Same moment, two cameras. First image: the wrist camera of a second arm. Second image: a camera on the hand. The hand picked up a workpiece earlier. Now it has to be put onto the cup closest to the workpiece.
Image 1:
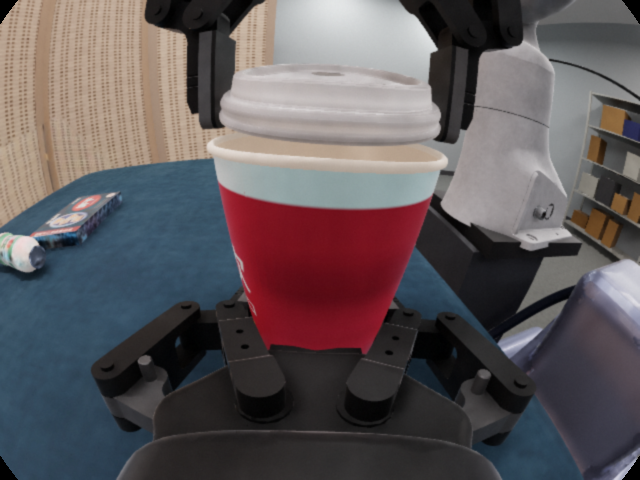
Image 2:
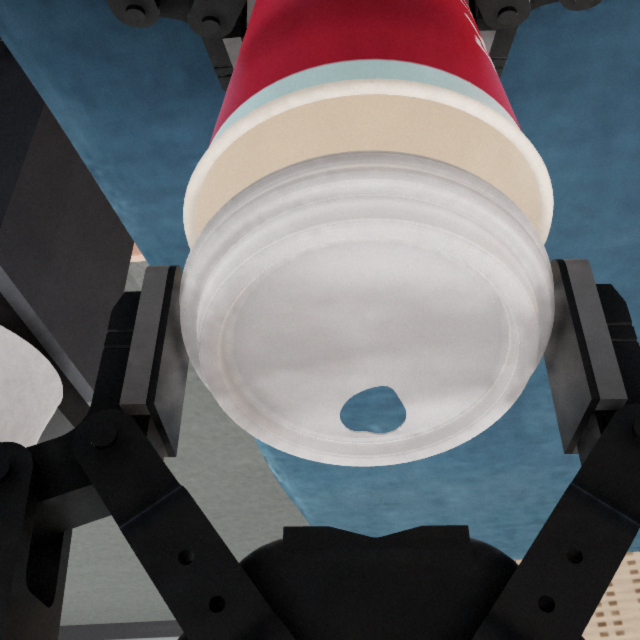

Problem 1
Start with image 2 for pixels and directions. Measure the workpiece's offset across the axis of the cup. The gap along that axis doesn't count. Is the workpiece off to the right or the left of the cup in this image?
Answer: The left

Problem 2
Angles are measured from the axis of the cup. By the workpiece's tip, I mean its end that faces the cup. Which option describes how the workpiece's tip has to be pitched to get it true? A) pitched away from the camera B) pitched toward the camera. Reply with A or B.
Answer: B

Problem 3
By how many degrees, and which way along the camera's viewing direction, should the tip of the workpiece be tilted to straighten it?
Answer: 13° toward the camera

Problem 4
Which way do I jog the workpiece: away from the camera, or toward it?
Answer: toward
